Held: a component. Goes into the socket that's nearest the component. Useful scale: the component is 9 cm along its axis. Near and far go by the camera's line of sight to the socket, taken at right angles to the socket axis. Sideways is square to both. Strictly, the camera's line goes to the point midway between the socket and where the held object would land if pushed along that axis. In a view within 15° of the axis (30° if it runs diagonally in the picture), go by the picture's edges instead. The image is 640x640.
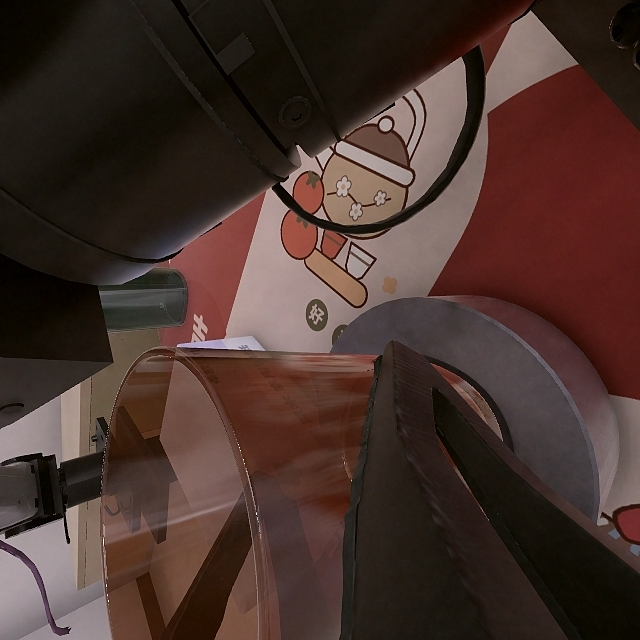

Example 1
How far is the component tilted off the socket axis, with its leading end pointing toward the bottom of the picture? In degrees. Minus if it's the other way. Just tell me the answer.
5.4
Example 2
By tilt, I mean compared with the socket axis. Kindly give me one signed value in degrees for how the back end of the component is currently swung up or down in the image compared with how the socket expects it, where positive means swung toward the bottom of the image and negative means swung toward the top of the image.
-5.4°
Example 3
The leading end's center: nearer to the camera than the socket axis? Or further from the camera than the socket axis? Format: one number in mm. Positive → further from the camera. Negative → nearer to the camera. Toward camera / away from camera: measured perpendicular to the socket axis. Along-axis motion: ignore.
0
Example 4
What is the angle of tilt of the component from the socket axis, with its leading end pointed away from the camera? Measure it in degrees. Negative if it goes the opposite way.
5.8
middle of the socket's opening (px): (416, 441)
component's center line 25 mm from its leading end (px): (369, 459)
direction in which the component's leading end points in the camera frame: [0.70, 0.07, 0.71]
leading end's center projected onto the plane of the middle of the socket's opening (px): (416, 441)
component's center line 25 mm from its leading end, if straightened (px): (367, 470)
